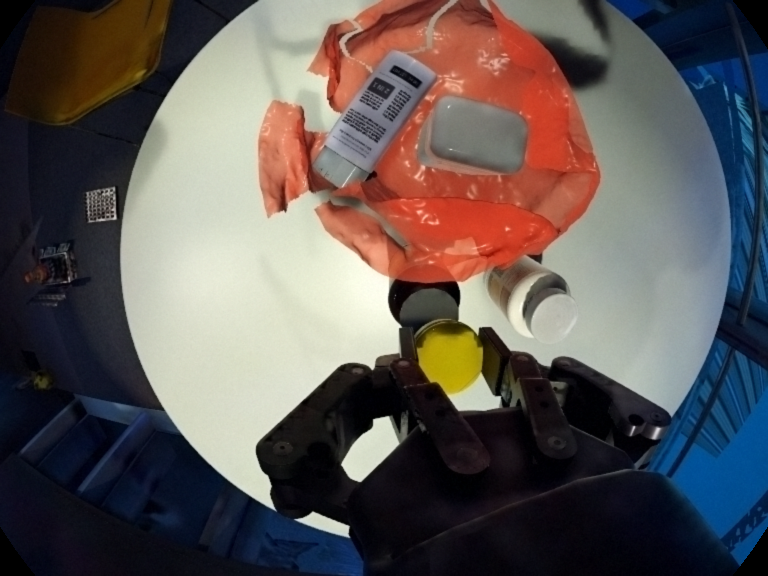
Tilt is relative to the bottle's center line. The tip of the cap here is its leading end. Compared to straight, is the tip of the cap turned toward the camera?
No
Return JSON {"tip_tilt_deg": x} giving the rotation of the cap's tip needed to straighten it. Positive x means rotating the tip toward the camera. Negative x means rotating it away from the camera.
{"tip_tilt_deg": 18}
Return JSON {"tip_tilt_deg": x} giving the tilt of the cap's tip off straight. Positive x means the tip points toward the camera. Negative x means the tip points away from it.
{"tip_tilt_deg": -18}
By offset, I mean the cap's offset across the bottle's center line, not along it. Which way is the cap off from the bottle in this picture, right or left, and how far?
Right, 2 mm
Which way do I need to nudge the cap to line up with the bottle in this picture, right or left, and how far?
Left, 2 mm
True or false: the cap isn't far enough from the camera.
False
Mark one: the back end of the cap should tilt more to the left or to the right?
left
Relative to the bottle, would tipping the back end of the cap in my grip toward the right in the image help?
No
